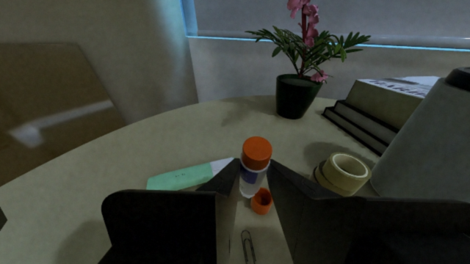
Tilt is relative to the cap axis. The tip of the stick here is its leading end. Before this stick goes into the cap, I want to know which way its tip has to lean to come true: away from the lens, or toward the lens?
Toward the lens
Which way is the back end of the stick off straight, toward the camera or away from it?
Toward the camera, by 12.6°.
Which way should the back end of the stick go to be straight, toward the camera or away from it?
Away from the camera, by 12.6°.
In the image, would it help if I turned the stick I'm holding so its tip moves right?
Yes
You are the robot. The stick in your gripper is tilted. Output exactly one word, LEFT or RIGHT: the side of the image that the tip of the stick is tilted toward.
LEFT
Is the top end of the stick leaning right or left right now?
Right
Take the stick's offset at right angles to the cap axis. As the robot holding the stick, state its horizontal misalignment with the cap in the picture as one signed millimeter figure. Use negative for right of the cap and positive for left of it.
+15.8 mm
